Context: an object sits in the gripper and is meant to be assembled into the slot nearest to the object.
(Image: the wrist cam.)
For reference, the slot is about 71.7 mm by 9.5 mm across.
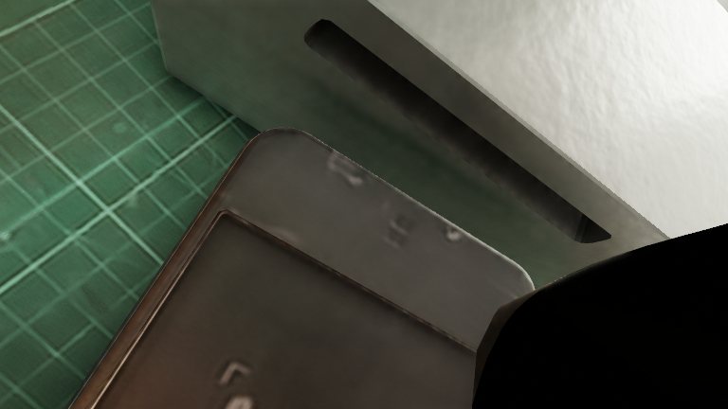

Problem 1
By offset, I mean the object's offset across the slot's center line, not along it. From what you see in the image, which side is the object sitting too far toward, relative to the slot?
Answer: The left
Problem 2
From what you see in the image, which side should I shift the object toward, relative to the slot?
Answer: The right
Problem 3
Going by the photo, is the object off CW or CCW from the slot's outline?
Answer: It's off 5° CCW.
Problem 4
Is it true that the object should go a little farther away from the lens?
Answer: No
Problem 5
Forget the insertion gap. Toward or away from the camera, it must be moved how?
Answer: Toward the camera
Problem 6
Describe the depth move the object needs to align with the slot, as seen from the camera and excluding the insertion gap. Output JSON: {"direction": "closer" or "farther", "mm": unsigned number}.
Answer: {"direction": "closer", "mm": 10.5}
